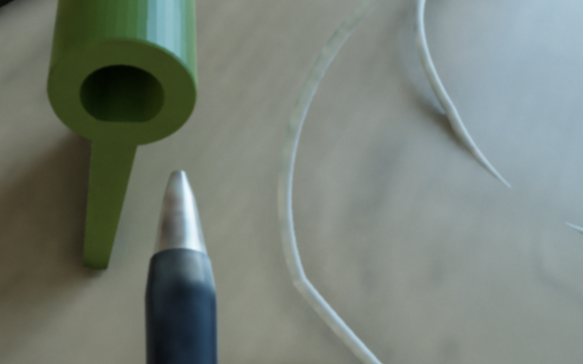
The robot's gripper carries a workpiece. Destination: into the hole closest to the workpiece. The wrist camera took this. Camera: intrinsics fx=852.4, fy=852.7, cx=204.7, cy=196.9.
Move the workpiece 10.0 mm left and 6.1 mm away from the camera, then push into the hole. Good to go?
Not yet. Swing the workpiece's back end 7 deg toward the camera, pivoting on its leading end. Then make that move, and guide it straight in.
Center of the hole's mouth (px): (122, 96)
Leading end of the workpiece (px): (178, 174)
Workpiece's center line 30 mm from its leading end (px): (178, 348)
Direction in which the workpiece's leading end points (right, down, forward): [-0.01, -0.85, 0.53]
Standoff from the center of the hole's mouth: 23.7 mm
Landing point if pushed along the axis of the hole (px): (178, 74)
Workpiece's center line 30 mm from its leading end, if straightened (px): (179, 337)
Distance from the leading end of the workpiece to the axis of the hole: 11.8 mm
